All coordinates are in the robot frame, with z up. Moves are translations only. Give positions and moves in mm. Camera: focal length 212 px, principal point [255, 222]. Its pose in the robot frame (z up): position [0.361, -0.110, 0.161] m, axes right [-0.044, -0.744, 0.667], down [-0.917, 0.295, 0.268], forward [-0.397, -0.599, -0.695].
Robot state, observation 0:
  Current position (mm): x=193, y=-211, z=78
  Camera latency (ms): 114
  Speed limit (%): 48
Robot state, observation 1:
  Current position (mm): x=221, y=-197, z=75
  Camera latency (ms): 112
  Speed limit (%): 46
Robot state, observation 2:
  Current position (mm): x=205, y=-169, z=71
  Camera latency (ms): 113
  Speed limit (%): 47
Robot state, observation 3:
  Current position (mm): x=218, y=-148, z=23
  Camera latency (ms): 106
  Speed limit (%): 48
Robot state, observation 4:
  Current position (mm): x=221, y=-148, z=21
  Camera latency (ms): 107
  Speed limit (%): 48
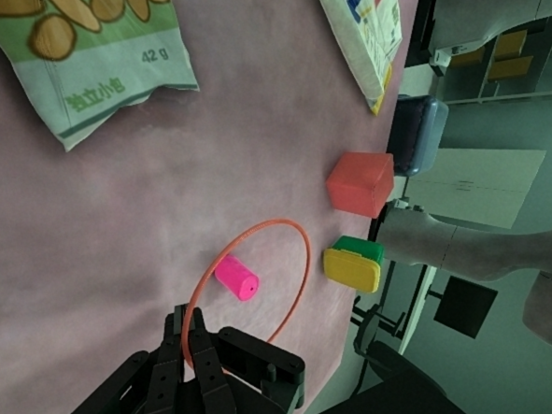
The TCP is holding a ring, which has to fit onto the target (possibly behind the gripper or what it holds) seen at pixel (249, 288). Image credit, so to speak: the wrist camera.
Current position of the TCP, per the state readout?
x=221, y=-148, z=21
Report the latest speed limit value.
48%
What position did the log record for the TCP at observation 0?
x=193, y=-211, z=78
